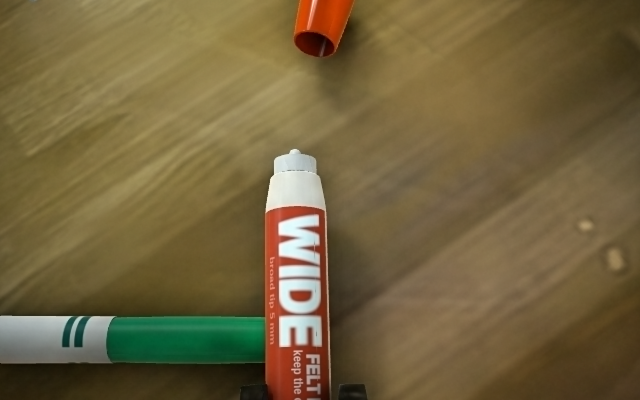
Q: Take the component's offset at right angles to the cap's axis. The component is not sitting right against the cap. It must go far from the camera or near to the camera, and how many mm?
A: Far from the camera, by 3.5 mm.
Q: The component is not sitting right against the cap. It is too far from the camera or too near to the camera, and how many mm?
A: Too near to the camera, by 3.5 mm.
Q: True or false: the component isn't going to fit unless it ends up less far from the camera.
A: False
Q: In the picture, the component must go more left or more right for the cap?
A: More left
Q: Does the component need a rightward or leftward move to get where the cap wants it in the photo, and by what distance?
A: Leftward, 2.7 mm
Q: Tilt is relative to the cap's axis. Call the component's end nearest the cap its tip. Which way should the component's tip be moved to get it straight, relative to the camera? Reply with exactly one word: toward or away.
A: away
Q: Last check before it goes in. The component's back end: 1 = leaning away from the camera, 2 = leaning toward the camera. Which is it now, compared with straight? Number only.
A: 1
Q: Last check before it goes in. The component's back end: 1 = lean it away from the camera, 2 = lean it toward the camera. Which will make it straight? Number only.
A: 2
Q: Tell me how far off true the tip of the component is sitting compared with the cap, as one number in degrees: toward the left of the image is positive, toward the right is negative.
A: 15.0°
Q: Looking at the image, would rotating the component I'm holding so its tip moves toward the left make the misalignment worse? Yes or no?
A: Yes
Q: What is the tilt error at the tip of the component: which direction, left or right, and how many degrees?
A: Left, 15.0°
